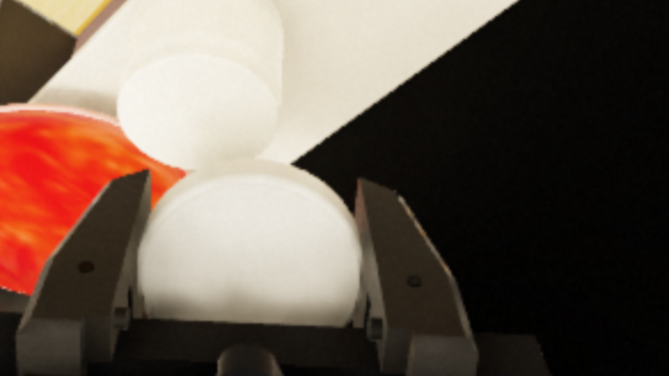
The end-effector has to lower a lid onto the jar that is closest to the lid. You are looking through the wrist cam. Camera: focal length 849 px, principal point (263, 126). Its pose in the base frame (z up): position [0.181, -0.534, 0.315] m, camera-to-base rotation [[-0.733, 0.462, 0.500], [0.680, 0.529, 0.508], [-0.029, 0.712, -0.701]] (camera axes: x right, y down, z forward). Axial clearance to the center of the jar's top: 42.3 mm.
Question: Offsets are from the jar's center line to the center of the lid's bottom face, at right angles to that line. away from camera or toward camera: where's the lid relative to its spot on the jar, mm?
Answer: toward camera, 3.6 mm
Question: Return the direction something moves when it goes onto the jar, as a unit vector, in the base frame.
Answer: [0.00, 0.00, -1.00]
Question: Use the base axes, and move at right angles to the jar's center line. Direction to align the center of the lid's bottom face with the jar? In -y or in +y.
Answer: -y
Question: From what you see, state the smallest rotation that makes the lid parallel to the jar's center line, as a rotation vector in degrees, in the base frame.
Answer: [-16, 17, 0]
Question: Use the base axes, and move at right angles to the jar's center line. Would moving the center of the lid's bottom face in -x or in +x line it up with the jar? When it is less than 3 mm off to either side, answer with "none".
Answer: +x
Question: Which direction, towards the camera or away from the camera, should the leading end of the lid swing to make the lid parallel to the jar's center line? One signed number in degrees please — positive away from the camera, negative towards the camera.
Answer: -23
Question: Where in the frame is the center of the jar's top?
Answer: (198, 117)
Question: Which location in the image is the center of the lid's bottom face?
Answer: (251, 257)
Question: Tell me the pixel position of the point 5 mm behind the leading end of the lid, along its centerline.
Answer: (250, 270)
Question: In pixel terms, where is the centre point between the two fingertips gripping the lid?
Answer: (252, 221)
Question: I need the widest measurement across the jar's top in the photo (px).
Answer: 162
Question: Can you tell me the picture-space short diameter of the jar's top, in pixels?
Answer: 113
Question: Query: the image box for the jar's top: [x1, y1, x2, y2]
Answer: [118, 56, 278, 171]
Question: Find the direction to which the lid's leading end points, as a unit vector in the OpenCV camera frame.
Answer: [0.01, -0.38, 0.93]
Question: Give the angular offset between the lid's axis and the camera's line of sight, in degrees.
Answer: 31
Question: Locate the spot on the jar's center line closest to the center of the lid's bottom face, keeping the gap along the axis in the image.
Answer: (181, 262)
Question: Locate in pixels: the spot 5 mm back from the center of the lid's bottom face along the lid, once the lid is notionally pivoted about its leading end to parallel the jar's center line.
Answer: (250, 278)
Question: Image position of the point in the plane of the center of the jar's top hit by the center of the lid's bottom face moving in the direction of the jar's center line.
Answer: (258, 112)
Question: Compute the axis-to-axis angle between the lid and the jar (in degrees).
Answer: 23
